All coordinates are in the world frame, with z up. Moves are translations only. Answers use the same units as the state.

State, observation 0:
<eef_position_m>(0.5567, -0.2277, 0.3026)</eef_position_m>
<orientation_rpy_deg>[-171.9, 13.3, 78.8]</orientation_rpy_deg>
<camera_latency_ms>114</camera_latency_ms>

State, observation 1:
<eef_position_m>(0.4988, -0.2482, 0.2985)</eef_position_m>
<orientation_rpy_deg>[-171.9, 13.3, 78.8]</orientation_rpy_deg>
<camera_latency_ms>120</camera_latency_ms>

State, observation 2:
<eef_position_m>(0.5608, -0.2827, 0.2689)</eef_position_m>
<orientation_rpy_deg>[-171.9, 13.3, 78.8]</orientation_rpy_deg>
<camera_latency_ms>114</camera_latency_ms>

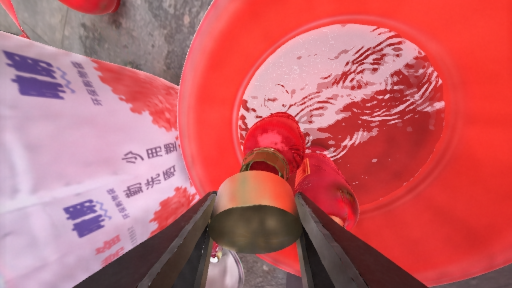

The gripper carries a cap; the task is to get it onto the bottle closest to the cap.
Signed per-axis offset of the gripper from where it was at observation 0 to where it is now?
(0.0041, -0.0550, -0.0337)
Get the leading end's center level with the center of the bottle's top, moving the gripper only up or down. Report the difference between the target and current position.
(0.0000, 0.0000, -0.0353)
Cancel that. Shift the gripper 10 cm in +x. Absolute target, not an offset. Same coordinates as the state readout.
(0.6608, -0.2827, 0.2689)
